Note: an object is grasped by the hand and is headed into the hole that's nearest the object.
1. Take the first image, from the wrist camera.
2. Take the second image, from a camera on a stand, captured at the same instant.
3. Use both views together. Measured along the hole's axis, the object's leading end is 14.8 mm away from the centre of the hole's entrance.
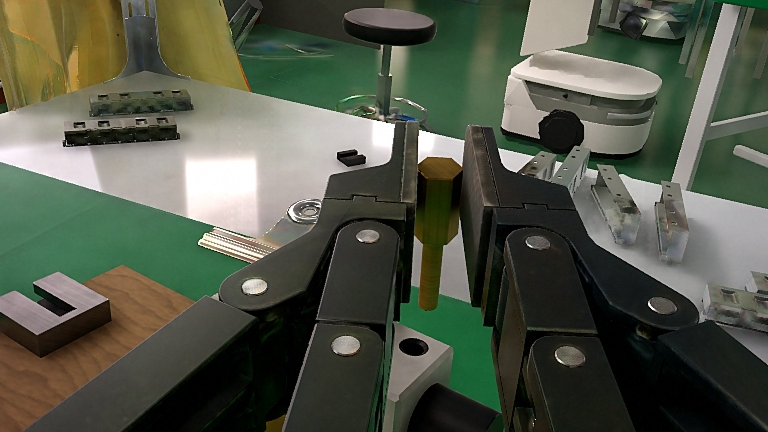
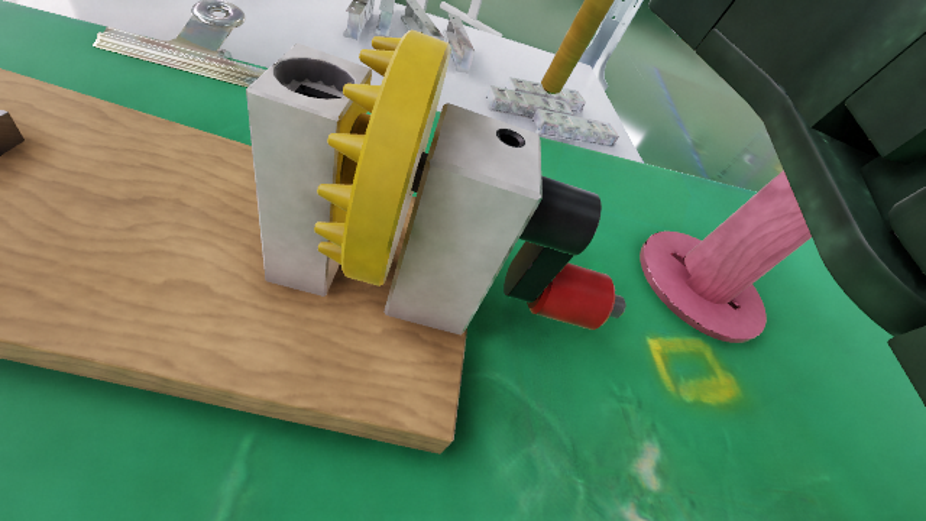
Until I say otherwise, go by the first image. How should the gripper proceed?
Tilt the object's upper end 7° away from the camera, pivoting on its bottom. Shift the object 2.5 mm left and 2.5 mm away from the camera. Then push it straight in.
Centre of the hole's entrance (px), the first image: (413, 346)
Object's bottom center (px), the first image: (427, 306)
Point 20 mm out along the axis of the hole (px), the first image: (420, 283)
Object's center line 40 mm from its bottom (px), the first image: (439, 171)
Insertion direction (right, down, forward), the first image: [-0.07, 0.89, 0.45]
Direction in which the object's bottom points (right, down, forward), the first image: [-0.03, 0.83, 0.56]
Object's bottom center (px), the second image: (549, 89)
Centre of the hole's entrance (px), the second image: (510, 137)
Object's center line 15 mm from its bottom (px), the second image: (586, 23)
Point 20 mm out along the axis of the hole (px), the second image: (545, 59)
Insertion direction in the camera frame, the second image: [-0.29, 0.63, 0.72]
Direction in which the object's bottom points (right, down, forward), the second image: [-0.31, 0.52, 0.79]
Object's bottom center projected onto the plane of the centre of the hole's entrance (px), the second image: (523, 144)
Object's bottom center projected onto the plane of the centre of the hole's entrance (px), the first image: (422, 353)
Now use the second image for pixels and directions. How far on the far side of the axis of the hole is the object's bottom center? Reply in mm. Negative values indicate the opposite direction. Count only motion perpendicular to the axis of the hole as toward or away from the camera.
-0.3
